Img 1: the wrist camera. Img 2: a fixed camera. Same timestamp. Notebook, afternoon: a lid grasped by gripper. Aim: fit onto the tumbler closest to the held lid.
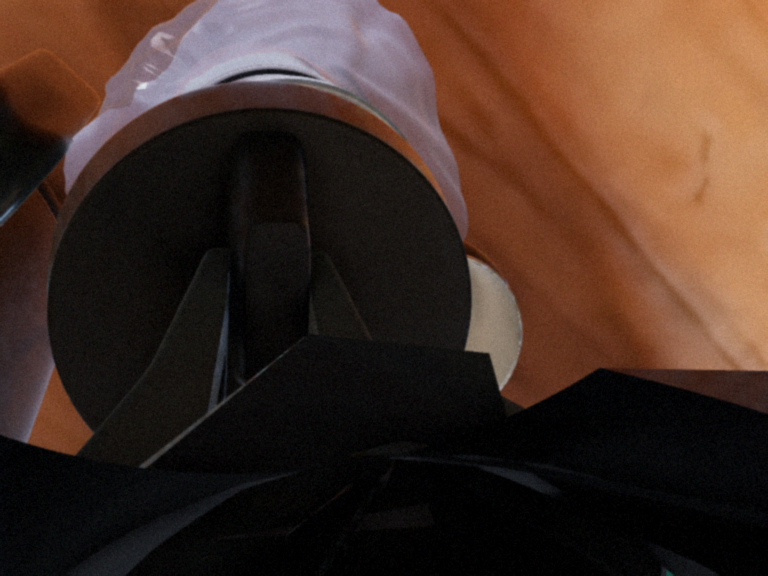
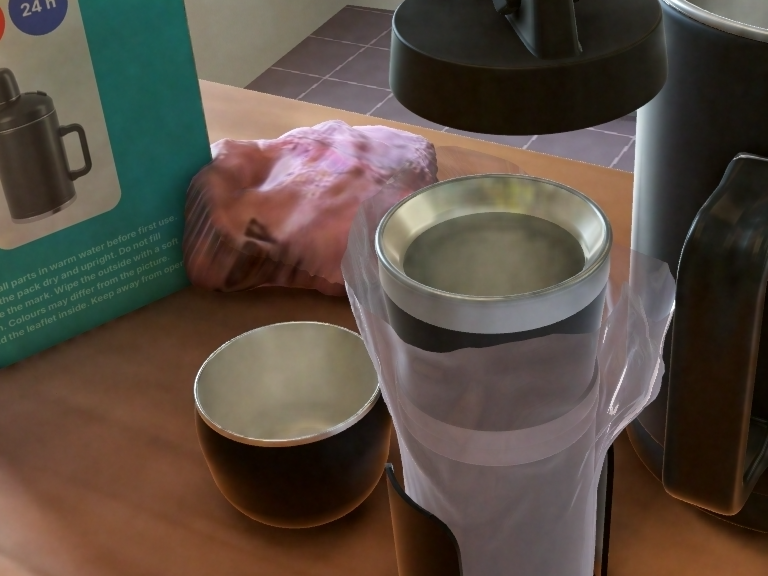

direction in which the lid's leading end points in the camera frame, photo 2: [0.08, 0.82, 0.56]
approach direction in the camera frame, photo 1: [-0.19, -0.33, 0.93]
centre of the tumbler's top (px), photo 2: (492, 231)
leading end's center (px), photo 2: (526, 71)
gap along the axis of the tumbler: 50.8 mm
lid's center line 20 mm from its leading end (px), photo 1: (270, 327)
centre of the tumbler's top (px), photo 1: (290, 227)
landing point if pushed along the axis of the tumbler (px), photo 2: (528, 231)
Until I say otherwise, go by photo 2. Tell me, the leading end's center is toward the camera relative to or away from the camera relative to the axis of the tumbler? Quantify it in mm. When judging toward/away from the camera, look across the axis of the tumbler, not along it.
toward, 0.4 mm
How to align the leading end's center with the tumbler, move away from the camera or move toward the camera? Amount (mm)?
away, 0.4 mm
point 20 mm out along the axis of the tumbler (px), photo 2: (490, 171)
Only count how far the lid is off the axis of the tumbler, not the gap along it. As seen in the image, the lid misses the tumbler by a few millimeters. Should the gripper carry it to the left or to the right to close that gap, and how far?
To the left, 10.4 mm
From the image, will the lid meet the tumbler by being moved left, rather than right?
Yes
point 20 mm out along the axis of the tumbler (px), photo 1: (298, 252)
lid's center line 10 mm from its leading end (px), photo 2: (526, 37)
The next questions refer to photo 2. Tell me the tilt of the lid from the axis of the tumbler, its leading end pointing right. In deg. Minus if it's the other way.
0
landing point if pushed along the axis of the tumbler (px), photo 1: (248, 215)
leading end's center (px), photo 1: (262, 286)
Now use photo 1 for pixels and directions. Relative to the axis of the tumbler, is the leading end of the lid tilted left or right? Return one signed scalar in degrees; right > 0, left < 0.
0
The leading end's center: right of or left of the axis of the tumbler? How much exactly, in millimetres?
left, 8.9 mm
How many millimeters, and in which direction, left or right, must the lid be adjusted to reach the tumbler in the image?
8.9 mm, right
